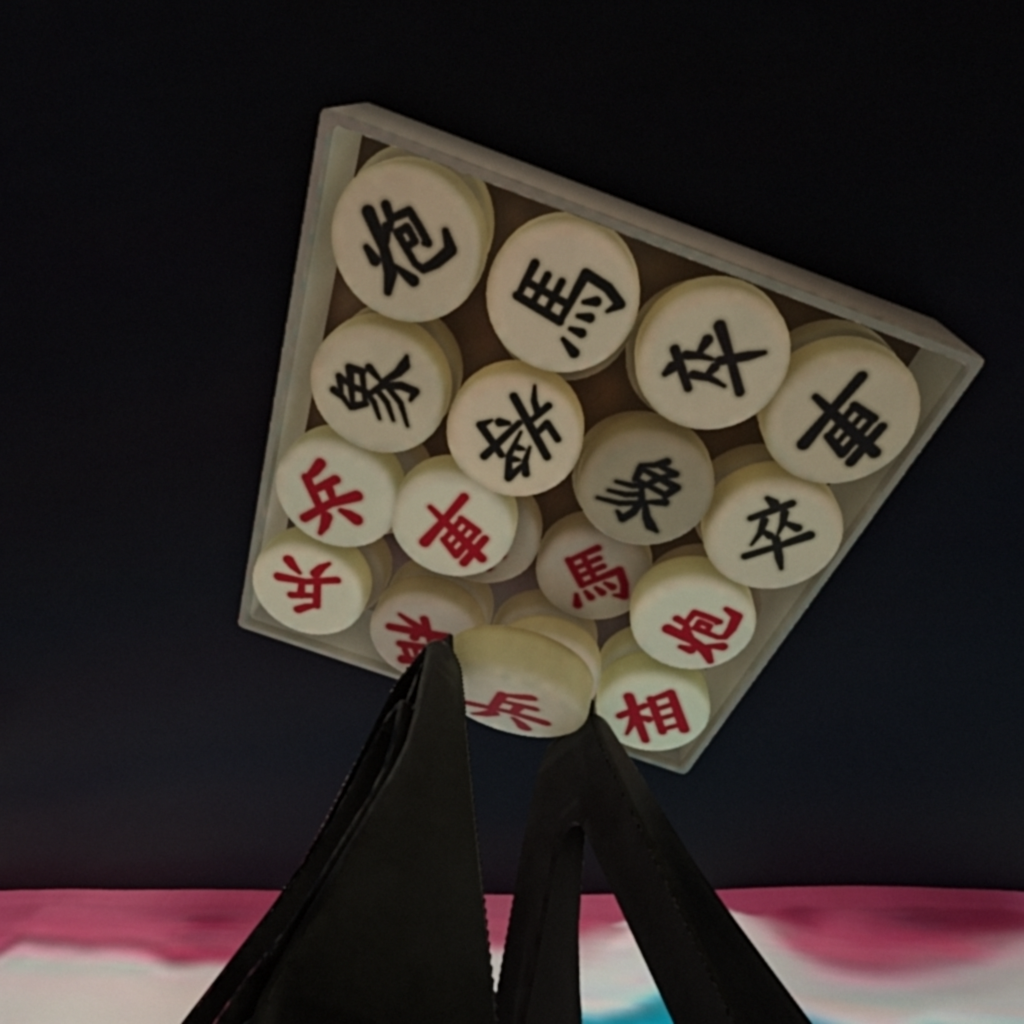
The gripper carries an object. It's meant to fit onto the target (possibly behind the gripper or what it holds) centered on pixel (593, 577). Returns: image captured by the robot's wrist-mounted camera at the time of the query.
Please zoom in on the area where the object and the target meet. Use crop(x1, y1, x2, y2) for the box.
crop(340, 360, 750, 770)
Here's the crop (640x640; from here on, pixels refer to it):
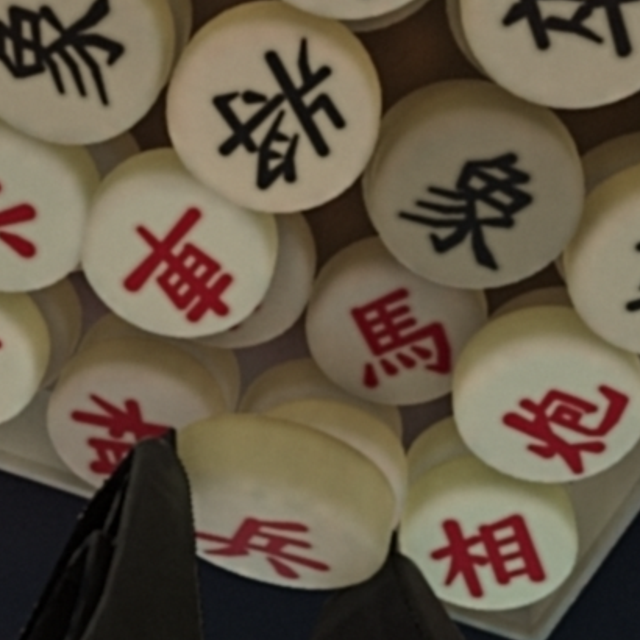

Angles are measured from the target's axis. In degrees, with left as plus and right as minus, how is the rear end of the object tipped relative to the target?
+7°

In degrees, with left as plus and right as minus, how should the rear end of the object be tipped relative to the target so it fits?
-7°

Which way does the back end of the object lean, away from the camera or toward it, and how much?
Away from the camera, 21 degrees.

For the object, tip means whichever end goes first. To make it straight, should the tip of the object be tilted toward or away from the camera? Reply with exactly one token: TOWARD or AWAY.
AWAY

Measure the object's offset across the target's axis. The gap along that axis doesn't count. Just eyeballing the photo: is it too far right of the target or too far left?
It's too far left.

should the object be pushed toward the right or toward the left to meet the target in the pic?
toward the right

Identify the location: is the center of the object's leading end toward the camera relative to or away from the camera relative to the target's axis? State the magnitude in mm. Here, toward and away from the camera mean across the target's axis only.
8.2 mm toward

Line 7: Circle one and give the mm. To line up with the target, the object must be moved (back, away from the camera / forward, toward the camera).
Back, away from the camera, 8.2 mm
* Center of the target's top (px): [395, 339]
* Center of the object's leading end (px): [284, 467]
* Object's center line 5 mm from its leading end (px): [273, 507]
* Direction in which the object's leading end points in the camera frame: [0.25, -0.77, 0.59]
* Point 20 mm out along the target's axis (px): [390, 430]
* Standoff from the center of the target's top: 38.1 mm
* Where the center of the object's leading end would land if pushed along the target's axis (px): [314, 283]
